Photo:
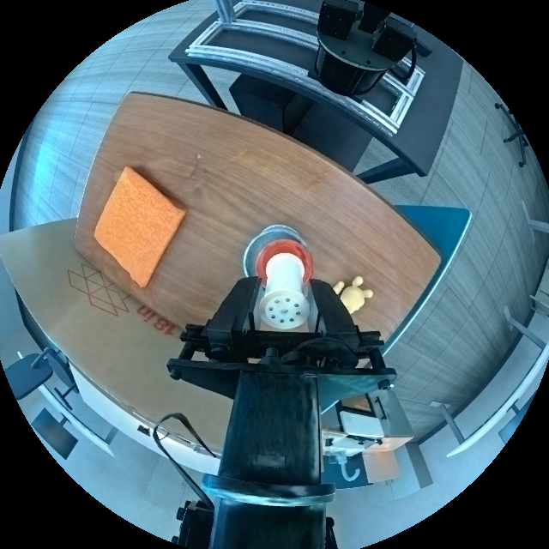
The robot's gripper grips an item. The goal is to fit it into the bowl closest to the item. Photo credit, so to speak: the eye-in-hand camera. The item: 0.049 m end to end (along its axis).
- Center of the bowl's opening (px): [284, 268]
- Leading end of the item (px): [285, 270]
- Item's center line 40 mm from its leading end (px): [284, 301]
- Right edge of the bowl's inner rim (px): [311, 268]
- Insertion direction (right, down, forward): [0.04, -0.31, 0.95]
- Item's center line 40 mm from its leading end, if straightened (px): [285, 290]
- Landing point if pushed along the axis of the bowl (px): [285, 268]
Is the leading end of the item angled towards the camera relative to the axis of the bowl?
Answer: Yes
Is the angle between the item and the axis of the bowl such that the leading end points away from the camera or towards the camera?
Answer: Towards
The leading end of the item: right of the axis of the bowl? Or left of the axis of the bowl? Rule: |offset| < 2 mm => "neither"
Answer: neither
